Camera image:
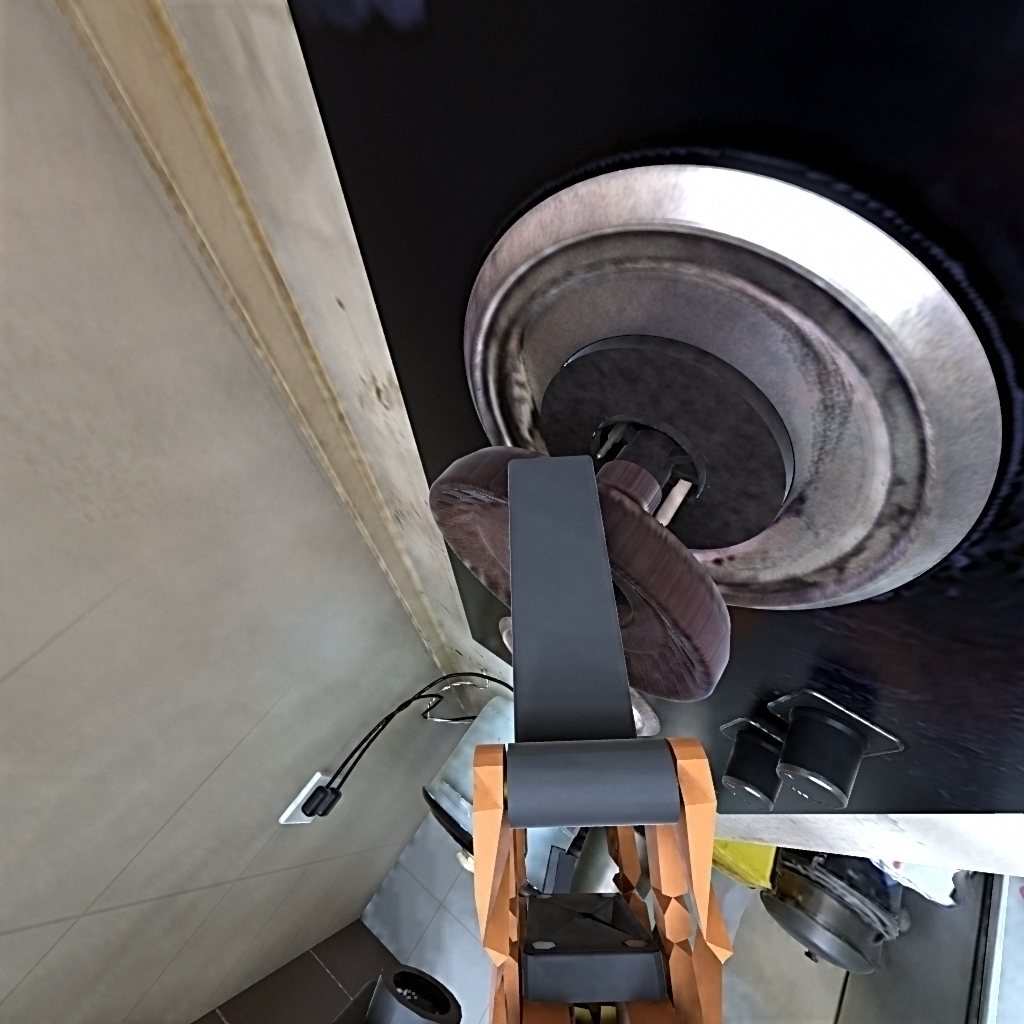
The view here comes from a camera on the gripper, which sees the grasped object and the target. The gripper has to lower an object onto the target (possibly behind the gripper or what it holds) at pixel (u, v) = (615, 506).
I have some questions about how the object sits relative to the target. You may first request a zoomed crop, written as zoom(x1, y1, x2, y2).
zoom(380, 350, 810, 780)
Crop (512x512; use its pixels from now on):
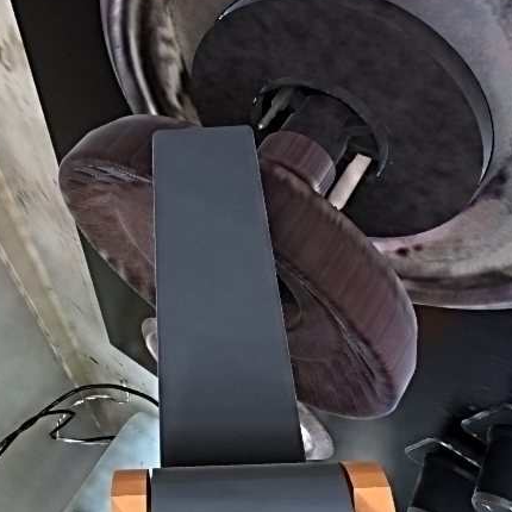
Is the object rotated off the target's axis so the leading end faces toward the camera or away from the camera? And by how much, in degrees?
4 degrees toward
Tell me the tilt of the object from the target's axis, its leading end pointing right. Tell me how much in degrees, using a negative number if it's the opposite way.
1
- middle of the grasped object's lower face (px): (236, 249)
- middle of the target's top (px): (280, 186)
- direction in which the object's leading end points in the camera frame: [0.60, -0.71, 0.37]
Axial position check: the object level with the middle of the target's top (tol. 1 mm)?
no
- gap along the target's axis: 30.1 mm
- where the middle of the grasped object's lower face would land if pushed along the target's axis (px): (280, 186)
